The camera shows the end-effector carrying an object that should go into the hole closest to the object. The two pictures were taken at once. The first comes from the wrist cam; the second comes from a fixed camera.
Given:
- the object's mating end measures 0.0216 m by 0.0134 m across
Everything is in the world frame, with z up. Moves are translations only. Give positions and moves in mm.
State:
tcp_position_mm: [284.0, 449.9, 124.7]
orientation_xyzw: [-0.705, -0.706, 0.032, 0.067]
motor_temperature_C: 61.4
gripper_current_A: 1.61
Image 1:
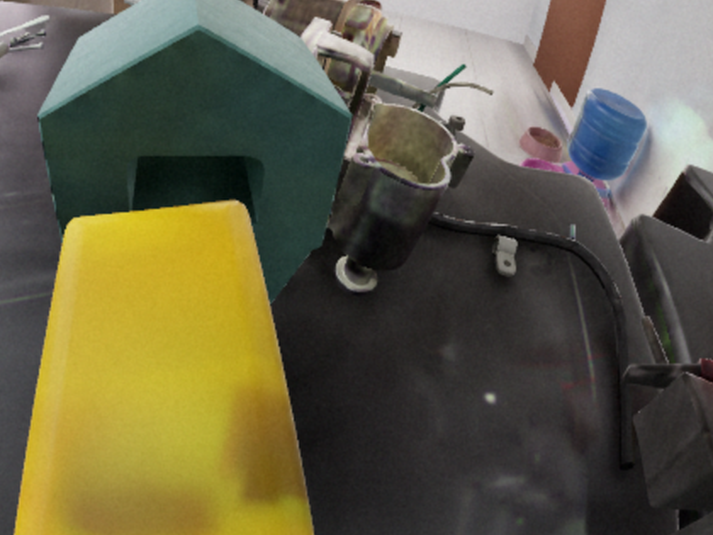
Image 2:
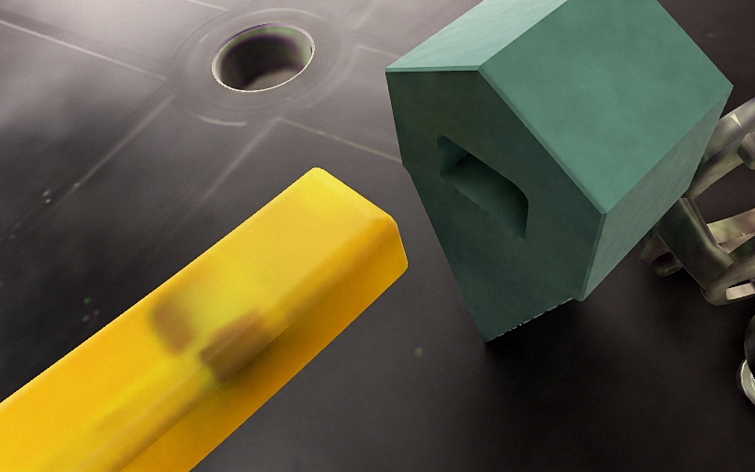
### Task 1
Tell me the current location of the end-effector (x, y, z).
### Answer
[284.0, 449.9, 124.7]
